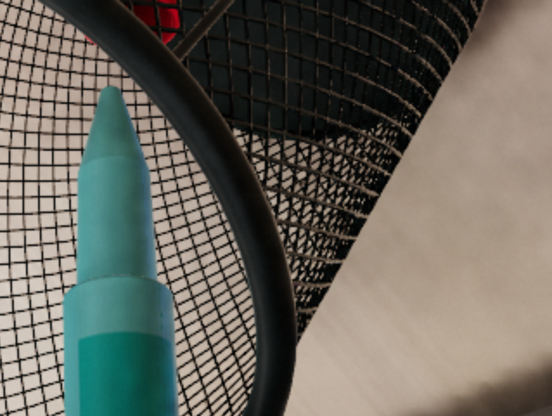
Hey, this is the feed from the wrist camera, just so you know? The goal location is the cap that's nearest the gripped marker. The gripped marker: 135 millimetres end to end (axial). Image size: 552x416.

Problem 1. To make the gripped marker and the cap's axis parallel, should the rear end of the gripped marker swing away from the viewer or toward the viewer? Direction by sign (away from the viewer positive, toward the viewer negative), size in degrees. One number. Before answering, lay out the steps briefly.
If it were straight, the gripped marker would be seen about 55° from end-on
It's seen about 56° from end-on
Its rear end leans 56 - 55 = 1° away from the viewer, so its leading end points toward the viewer
So: -1
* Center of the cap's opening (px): (128, 23)
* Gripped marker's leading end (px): (110, 89)
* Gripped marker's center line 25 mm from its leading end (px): (115, 234)
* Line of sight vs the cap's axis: 52°
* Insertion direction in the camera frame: [0.05, -0.94, 0.33]
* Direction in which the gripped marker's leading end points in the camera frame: [-0.02, -0.95, 0.32]
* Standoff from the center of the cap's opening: 12.4 mm
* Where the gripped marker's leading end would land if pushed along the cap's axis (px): (113, 22)
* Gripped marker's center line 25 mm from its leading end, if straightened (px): (104, 234)
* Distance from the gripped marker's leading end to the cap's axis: 2.4 mm
